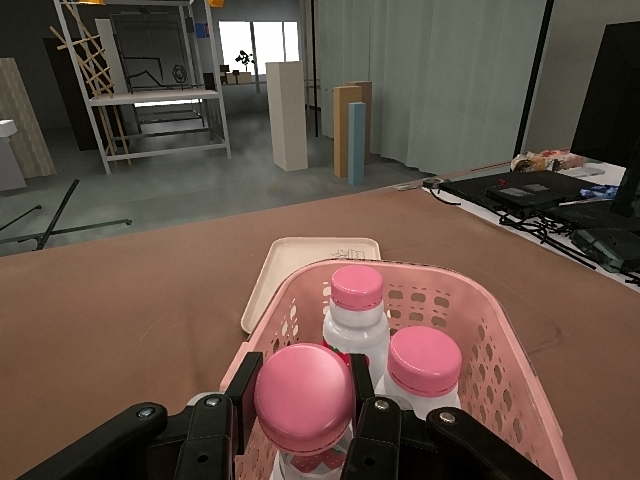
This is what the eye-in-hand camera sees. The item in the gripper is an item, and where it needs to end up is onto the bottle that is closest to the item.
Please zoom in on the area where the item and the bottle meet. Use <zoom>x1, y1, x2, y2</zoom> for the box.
<zoom>200, 300, 380, 480</zoom>
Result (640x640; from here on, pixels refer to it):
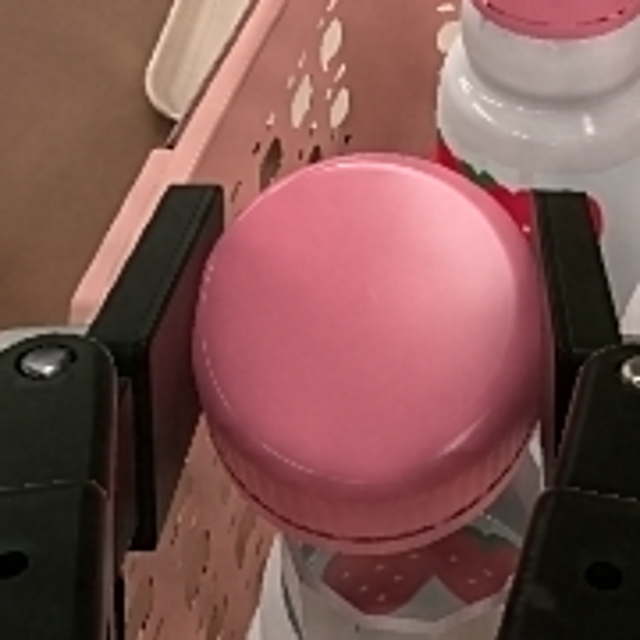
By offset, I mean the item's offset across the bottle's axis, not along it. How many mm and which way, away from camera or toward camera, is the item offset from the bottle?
2 mm away from the camera.
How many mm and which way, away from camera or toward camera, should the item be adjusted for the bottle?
2 mm toward the camera.
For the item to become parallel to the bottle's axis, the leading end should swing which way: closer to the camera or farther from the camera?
closer
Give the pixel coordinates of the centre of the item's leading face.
x=373, y=367
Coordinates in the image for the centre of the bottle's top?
x=415, y=489
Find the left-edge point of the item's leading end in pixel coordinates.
x=204, y=382
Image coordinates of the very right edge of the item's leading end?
x=541, y=352
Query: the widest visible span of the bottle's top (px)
278
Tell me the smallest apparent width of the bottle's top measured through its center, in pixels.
260
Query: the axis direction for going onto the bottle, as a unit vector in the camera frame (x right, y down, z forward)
[0.03, 0.89, 0.45]
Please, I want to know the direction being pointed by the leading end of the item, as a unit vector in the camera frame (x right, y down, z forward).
[0.01, 0.76, 0.65]
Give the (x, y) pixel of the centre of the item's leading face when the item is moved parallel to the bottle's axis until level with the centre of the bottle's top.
x=381, y=473
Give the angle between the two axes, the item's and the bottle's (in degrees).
14
